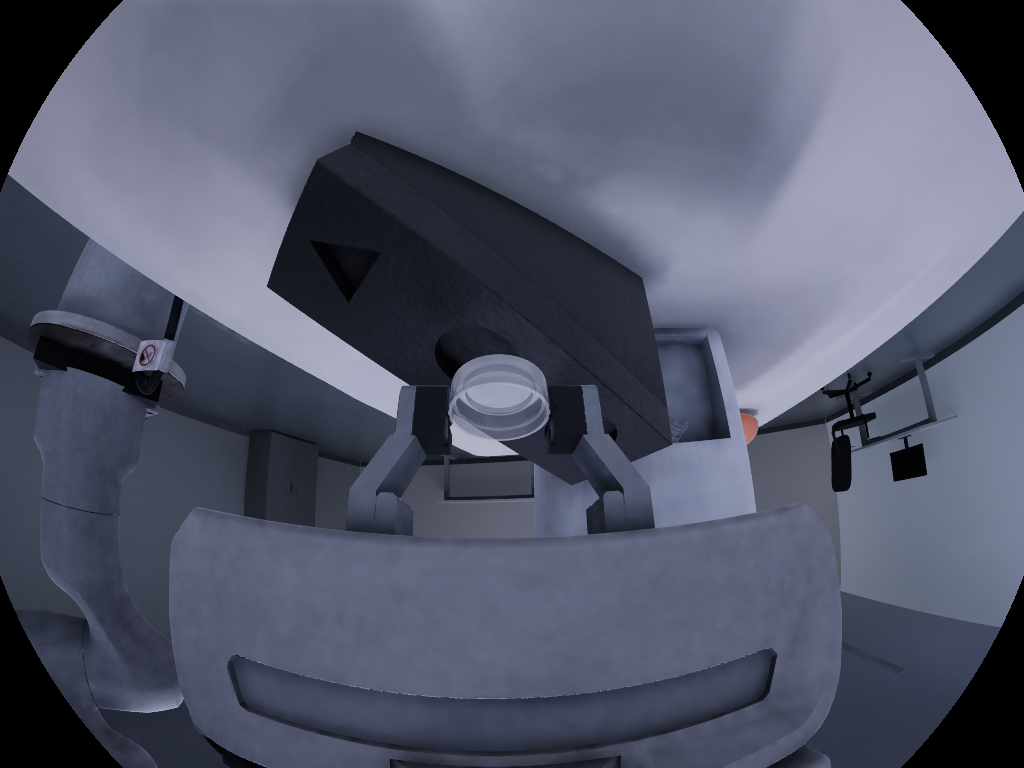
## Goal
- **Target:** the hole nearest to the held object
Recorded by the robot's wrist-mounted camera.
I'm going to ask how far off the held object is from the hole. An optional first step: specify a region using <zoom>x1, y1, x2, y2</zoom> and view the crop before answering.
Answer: <zoom>370, 230, 600, 460</zoom>
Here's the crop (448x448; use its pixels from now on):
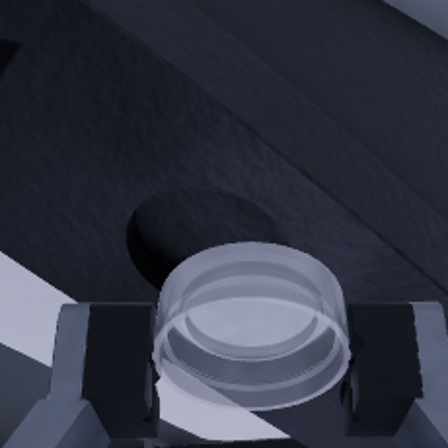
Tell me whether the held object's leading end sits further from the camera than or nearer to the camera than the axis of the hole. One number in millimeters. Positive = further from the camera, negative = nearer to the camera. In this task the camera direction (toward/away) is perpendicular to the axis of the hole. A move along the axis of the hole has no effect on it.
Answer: -7
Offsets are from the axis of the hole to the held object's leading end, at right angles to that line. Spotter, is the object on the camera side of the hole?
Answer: Yes
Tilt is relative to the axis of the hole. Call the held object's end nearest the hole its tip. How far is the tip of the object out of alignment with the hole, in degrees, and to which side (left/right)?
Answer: 10 degrees, left
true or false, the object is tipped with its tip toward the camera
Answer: true
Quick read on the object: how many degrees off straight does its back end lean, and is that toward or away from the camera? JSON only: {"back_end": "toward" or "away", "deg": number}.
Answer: {"back_end": "away", "deg": 2}
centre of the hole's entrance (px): (207, 253)
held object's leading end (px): (251, 303)
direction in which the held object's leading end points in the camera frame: [-0.02, -0.77, 0.63]
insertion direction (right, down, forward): [0.15, -0.72, 0.68]
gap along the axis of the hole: 16 mm
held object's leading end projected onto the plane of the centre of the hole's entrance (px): (265, 241)
